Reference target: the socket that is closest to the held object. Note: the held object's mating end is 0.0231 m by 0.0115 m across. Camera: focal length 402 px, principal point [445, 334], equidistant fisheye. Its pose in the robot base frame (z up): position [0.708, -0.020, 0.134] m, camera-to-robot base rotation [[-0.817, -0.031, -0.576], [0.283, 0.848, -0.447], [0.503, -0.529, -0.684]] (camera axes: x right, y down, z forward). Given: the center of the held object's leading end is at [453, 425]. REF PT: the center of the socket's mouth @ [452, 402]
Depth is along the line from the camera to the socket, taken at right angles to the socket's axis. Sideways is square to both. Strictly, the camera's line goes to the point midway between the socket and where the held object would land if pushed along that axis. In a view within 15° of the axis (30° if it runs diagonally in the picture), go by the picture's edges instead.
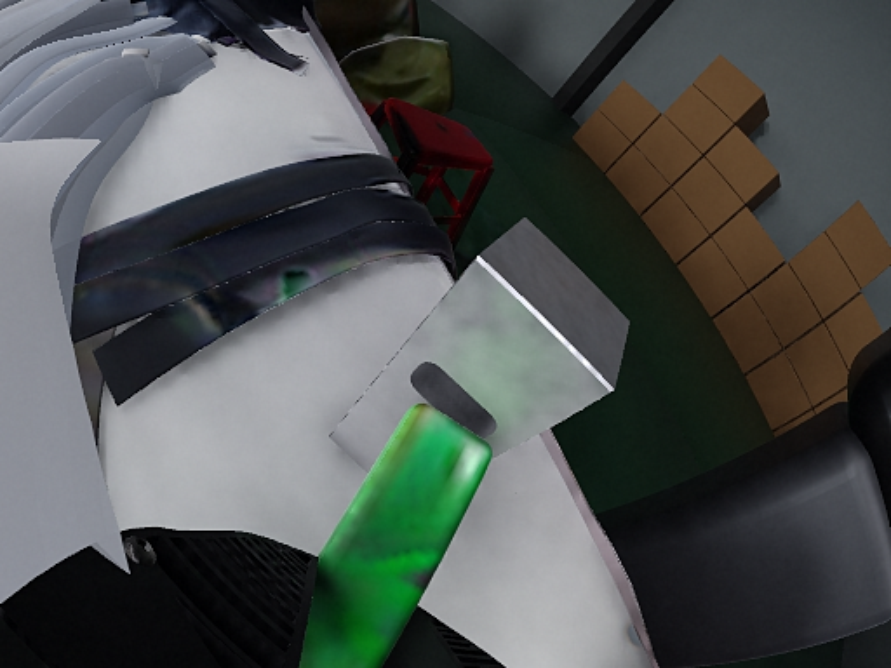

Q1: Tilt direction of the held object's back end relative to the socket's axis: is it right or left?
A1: right
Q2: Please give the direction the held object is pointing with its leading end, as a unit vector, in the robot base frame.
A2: [-0.67, -0.71, 0.21]
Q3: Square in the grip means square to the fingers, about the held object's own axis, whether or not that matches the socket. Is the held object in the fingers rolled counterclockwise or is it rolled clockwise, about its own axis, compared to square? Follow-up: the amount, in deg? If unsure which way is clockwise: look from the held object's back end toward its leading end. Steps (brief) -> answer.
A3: Across its leading end, its midline runs from [417, 402] to [489, 448]
Square in the fingers, that would run from [418, 400] to [487, 449]
So it's rolled about 7° counterclockwise
=> counterclockwise, 7°
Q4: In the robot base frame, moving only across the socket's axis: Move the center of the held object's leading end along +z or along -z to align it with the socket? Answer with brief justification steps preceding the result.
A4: Move right ≈ -3.5 mm, along [-0.60, 0.78, 0.19]
Move farther from the camera ≈ -4.0 mm, along [-0.12, 0.15, -0.98]
z: -3.5 × 0.19 + -4.0 × -0.98 = 3.3 mm
=> +z
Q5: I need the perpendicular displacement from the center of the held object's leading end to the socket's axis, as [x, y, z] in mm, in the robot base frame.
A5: [2.6, -3.3, 3.3]
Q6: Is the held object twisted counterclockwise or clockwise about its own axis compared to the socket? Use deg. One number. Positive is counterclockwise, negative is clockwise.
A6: 6
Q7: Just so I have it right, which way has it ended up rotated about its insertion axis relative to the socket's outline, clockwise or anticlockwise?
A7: Anticlockwise
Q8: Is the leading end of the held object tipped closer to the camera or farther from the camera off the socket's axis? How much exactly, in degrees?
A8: closer, 14°
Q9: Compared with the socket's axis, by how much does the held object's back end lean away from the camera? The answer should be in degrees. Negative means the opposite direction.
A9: 14
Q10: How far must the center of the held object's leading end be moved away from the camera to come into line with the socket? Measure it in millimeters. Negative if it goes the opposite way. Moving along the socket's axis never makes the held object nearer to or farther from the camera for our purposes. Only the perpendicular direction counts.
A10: -4.0
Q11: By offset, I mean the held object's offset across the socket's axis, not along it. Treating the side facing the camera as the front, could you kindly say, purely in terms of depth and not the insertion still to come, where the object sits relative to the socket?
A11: Behind it
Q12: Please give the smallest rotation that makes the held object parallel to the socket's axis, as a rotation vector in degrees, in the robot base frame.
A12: [8, -10, -9]
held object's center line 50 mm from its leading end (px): [345, 610]
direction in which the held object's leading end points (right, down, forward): [0.45, -0.69, 0.56]
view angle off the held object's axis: 67°
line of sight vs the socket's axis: 50°
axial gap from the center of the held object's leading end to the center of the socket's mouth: 2.2 mm
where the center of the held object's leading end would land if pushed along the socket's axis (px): [458, 419]
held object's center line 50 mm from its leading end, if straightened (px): [323, 597]
